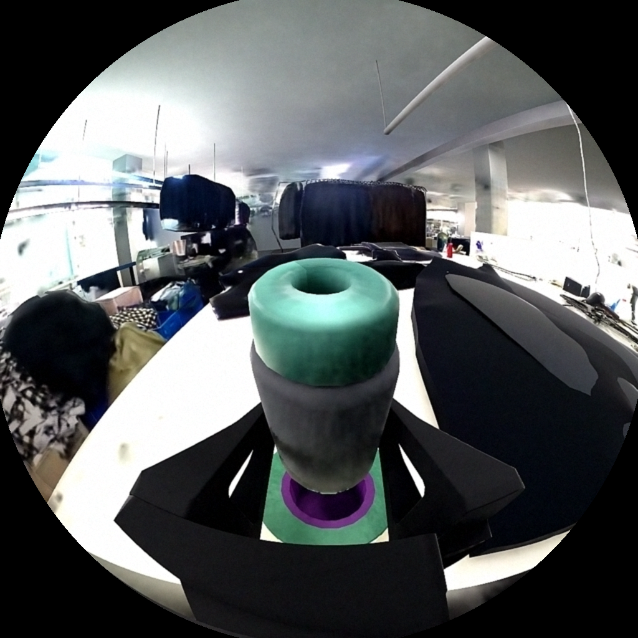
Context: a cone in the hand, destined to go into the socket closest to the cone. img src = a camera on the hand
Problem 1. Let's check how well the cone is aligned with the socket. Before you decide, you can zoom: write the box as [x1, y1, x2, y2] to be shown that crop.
[90, 230, 450, 590]
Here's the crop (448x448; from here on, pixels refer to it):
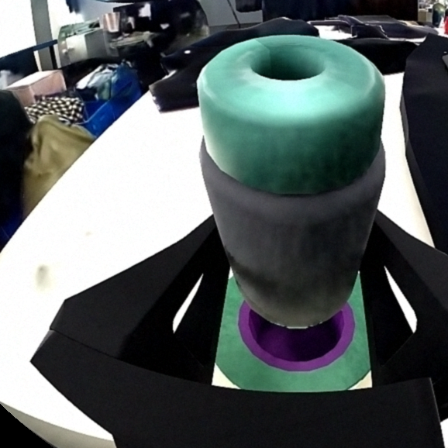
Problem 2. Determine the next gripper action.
Swing the cone's upper end 11° further from the camera, pivoting on its leading end. Move the cone 5.3 mm nearer to the camera. Then push it straight in.
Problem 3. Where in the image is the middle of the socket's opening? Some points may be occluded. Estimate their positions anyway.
(295, 319)
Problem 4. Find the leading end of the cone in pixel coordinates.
(294, 282)
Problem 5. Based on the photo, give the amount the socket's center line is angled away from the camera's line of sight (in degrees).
25
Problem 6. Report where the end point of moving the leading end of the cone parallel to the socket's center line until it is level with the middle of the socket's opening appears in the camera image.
(295, 312)
